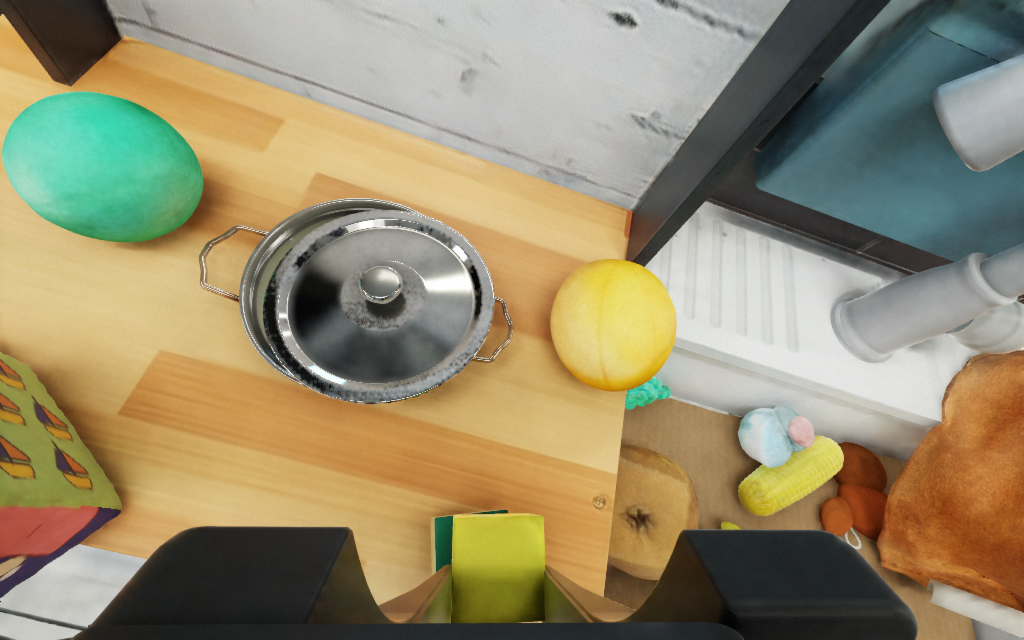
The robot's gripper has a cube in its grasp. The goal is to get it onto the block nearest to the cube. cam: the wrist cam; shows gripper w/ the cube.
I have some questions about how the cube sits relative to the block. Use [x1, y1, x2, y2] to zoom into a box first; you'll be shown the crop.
[400, 440, 600, 640]
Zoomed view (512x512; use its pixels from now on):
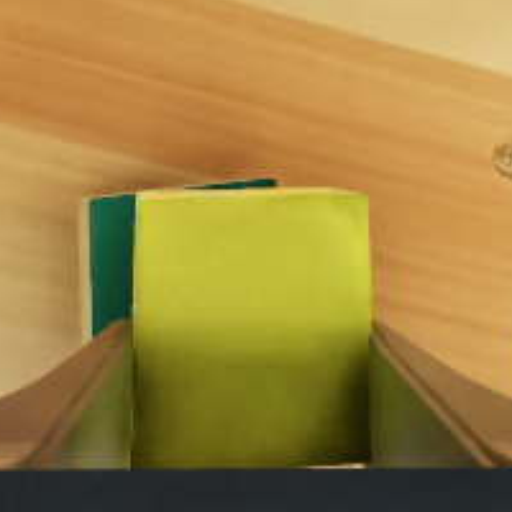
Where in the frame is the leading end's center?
(234, 299)
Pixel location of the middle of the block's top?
(191, 294)
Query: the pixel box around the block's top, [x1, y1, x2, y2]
[88, 176, 296, 426]
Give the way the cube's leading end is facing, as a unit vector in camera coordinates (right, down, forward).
[-0.14, 0.38, 0.92]
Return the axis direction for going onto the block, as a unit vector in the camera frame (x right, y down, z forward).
[-0.22, 0.40, 0.89]
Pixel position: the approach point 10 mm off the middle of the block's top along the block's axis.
(201, 300)
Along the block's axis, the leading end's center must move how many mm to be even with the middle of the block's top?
Can't tell exactly when looking along the axis: about 0 to 5 mm. A look from the side would settle it.
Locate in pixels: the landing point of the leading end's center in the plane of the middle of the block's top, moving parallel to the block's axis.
(231, 298)
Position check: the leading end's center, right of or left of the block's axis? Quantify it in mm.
6.1 mm right
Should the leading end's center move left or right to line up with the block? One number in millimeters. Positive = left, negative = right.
6.1
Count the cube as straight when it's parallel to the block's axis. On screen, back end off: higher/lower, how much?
Lower, 2°
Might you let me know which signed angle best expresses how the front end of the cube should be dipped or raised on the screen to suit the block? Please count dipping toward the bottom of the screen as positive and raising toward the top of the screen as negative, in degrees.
+2°
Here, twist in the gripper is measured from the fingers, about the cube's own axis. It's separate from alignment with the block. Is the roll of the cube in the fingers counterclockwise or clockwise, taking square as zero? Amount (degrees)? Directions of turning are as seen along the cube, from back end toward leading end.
1° counterclockwise
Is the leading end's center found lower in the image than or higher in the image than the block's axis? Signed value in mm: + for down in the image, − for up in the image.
0.5
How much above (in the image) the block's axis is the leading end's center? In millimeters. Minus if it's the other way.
-0.5
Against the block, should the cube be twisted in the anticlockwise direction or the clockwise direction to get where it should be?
anticlockwise
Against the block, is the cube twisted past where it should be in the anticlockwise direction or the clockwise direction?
clockwise
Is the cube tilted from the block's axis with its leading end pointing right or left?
Right
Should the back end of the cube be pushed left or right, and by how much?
Right, 5°
